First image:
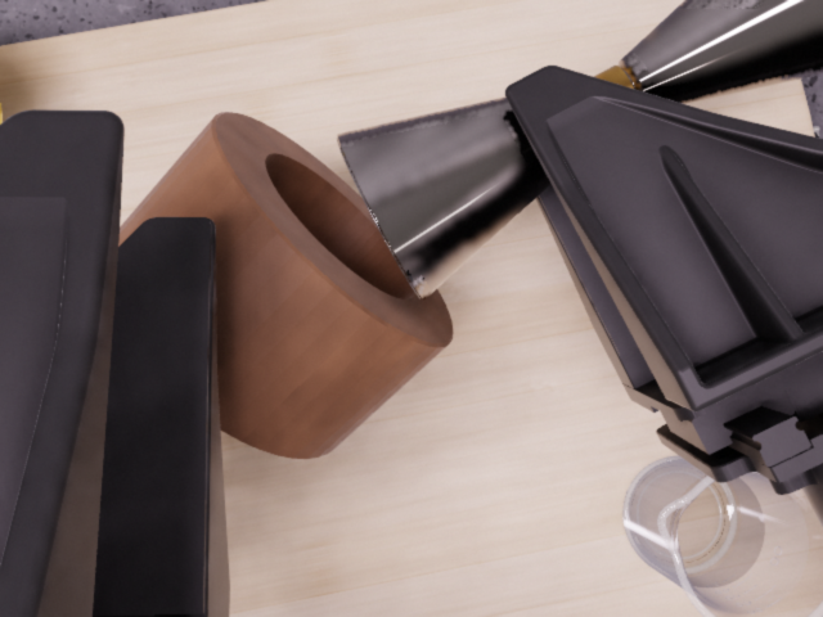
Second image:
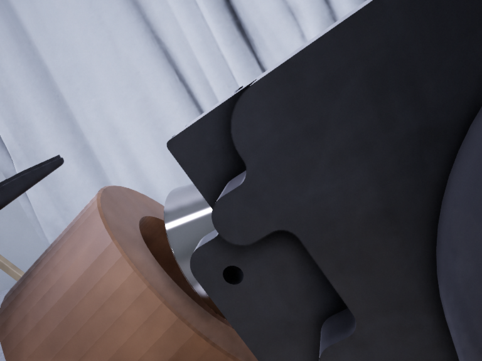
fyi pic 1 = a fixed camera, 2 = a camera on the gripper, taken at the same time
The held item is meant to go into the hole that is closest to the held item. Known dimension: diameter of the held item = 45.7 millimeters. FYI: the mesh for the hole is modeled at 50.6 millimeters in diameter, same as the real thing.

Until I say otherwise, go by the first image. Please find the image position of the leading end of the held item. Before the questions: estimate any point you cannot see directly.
[380, 219]
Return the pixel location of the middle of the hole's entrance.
[343, 225]
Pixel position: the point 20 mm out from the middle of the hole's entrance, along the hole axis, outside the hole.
[398, 169]
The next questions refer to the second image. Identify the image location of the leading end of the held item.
[214, 253]
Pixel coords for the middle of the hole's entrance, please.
[201, 272]
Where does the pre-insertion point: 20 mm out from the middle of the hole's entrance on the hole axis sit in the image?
[244, 226]
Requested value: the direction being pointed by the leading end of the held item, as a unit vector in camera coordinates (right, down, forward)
[-0.79, 0.51, 0.33]
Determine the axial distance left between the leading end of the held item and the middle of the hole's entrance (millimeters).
8.6
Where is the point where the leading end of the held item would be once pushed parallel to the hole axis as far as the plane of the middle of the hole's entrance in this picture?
[195, 273]
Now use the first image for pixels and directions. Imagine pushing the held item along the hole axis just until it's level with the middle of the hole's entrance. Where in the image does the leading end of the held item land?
[356, 243]
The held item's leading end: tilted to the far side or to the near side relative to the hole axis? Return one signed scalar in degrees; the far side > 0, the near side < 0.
-8
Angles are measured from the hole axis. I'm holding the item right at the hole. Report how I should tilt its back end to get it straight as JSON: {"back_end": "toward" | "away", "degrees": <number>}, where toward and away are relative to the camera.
{"back_end": "toward", "degrees": 8}
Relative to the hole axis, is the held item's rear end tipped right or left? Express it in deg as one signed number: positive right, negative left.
18
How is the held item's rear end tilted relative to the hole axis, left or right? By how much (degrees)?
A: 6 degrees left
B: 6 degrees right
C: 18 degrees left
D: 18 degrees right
D
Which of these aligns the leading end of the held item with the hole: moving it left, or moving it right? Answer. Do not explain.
left
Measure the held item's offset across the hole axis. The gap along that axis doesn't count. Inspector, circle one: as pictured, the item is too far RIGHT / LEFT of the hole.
Right
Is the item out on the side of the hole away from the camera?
No
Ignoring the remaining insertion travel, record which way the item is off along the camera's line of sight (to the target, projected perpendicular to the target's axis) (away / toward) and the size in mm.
Toward, 3.5 mm
